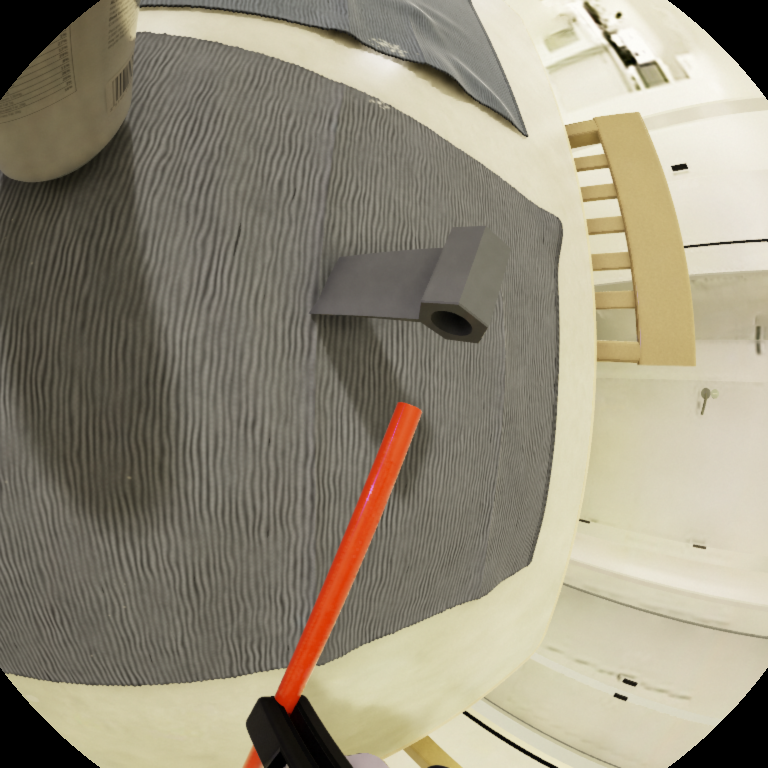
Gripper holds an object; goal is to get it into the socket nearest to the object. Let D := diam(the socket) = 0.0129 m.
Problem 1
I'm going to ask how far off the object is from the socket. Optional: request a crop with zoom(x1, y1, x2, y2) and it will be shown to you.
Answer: zoom(300, 250, 570, 520)
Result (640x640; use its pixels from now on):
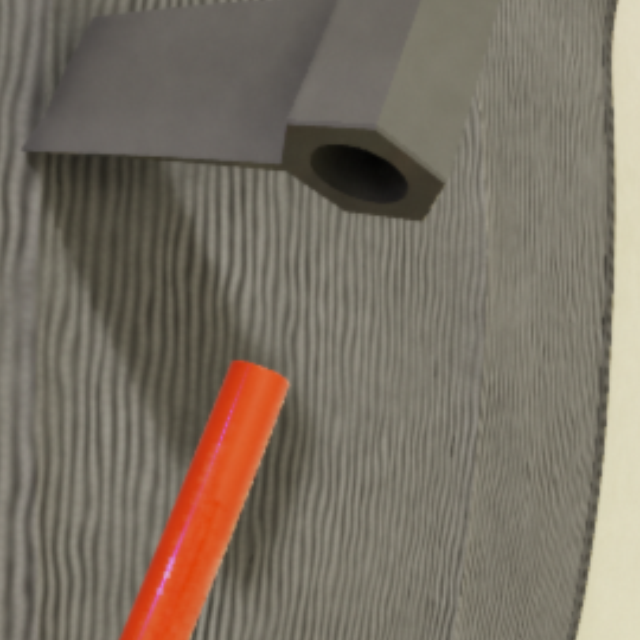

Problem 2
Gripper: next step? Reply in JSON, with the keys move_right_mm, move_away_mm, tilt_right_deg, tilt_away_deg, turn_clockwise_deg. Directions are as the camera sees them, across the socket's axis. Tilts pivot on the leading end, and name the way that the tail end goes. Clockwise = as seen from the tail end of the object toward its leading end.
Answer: {"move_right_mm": 2.4, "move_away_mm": -3.7, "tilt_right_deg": -1, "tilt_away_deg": 0, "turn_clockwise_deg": 0}
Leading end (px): (260, 373)
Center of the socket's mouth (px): (358, 174)
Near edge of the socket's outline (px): (368, 151)
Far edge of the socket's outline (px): (349, 196)
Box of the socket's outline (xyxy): [309, 144, 407, 202]
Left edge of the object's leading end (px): (231, 361)
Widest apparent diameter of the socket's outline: 104 px
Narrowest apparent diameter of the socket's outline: 48 px
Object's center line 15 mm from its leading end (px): (213, 492)
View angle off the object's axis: 78°
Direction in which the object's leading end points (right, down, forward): [0.37, -0.90, 0.25]
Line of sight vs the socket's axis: 62°
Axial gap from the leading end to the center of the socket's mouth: 26.9 mm
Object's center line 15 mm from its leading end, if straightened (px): (211, 491)
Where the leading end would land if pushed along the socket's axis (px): (336, 180)
